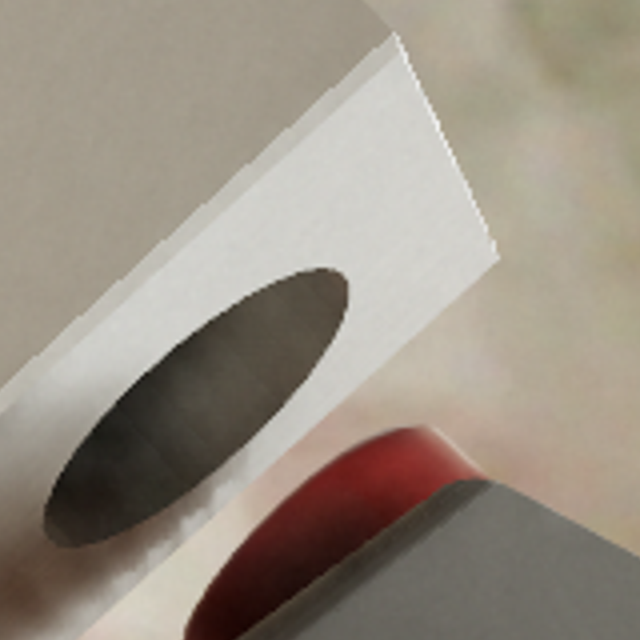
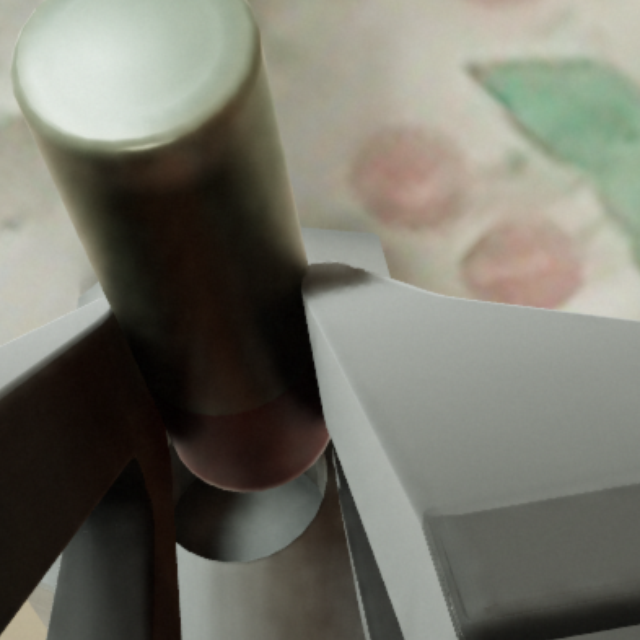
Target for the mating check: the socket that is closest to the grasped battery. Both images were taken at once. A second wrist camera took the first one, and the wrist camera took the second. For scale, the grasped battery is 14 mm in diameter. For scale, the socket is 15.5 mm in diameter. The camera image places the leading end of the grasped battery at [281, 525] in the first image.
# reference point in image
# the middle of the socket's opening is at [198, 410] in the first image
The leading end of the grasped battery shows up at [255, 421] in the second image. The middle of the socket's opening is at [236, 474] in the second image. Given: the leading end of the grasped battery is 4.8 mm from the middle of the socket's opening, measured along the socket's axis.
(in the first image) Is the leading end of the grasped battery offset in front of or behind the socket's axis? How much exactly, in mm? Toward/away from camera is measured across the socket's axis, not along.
3.3 mm behind
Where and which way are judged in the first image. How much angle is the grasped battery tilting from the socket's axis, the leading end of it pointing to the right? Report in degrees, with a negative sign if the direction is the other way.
-3
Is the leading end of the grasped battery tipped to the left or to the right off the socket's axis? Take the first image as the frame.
Left
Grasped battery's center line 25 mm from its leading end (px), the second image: [206, 272]
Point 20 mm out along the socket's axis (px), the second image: [213, 370]
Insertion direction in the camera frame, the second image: [0.03, 0.54, 0.84]
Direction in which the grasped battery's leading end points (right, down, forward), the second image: [0.09, 0.54, 0.83]
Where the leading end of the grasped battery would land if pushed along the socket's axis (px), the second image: [259, 444]
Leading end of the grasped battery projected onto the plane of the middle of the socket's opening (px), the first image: [204, 439]
